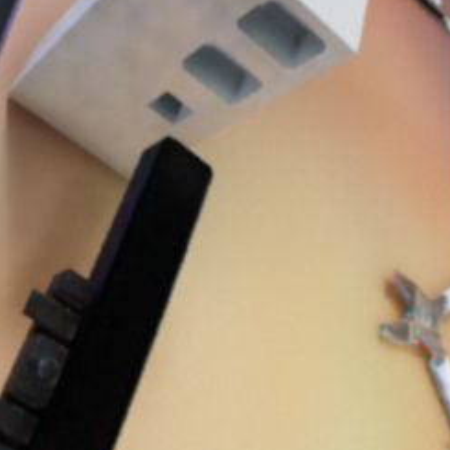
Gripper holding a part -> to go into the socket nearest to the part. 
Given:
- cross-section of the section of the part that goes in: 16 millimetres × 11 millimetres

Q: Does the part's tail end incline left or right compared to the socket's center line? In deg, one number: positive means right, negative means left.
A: 0.2
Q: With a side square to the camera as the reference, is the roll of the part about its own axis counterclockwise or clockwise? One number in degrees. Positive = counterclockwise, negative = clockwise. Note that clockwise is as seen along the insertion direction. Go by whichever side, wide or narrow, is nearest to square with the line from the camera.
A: -26.2
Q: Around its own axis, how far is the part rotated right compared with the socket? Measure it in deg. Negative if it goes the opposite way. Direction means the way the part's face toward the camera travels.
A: 1.2
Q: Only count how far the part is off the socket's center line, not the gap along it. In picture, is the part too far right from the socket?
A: No
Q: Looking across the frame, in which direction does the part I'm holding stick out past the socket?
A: To the left.
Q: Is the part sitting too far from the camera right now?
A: Yes
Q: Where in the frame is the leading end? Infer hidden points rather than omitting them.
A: [180, 156]
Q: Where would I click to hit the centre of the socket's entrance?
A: [221, 74]
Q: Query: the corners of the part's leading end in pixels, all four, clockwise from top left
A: [144, 146], [171, 130], [218, 167], [190, 181]
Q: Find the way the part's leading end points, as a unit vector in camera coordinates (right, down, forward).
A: [0.34, -0.81, 0.48]
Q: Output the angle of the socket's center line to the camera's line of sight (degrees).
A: 46.9°
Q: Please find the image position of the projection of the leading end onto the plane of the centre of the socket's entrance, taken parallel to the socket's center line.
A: [211, 80]
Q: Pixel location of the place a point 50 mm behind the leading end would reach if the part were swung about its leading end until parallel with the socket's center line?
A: [108, 338]
